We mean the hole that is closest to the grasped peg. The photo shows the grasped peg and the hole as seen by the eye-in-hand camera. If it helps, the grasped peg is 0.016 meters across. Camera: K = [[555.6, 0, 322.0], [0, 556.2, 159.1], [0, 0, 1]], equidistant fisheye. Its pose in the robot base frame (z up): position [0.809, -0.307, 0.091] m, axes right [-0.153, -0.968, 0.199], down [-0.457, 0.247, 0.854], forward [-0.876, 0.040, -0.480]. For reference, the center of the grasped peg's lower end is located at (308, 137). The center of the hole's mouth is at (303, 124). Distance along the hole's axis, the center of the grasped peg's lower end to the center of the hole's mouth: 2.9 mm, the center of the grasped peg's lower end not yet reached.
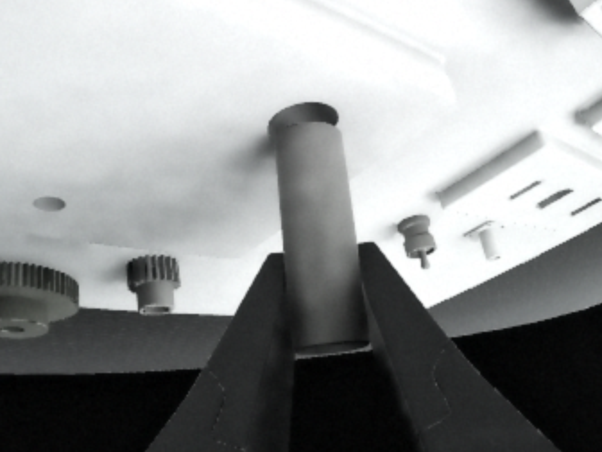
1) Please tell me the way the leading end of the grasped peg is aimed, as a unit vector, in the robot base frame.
[0.04, -0.10, -0.99]
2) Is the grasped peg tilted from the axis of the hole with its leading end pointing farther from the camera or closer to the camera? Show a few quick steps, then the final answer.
If it were straight, the grasped peg would be seen about 59° from end-on
It's seen about 62° from end-on
Its tail end leans 62 - 59 = 3° farther from the camera, so its leading end points closer to the camera
Answer: closer
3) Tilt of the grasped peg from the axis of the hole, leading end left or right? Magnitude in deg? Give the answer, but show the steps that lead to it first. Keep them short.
Leading end at (308, 137)
30 mm back along its center line: (321, 260)
If it were straight, that would be at (334, 256)
The difference has a component of 13.6 px left
At about 4.7 px/mm, that's 13.6 / 4.7 = 2.9 mm
Its tail end leans asin(2.9 / 30) = 6° that way, so its leading end points right
Answer: right, 6°
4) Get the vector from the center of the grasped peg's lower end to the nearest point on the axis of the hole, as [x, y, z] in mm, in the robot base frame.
[1.8, 0.3, 0.0]
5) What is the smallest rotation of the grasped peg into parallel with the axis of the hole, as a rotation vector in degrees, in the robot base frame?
[6, 2, 0]
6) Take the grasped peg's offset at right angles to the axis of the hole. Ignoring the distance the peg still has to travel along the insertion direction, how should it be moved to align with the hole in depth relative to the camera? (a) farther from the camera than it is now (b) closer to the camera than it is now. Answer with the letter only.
b
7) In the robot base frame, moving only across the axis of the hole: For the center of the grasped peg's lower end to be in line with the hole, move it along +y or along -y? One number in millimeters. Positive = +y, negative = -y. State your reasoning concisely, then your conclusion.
Move right ≈ -0.5 mm, along [-0.07, -1.00, 0.00]
Move farther from the camera ≈ -1.7 mm, along [-1.00, 0.07, 0.00]
y: -0.5 × -1.0 + -1.7 × 0.07 = 0.4 mm
Answer: +0.4
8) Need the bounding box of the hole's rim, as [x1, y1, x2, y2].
[268, 102, 338, 143]
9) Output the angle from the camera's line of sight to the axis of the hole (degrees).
57°
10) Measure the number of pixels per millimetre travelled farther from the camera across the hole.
2.3
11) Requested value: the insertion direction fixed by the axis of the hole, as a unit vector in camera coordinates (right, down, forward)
[-0.20, -0.85, 0.48]
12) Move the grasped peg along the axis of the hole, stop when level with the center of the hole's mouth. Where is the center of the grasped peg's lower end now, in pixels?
(305, 127)
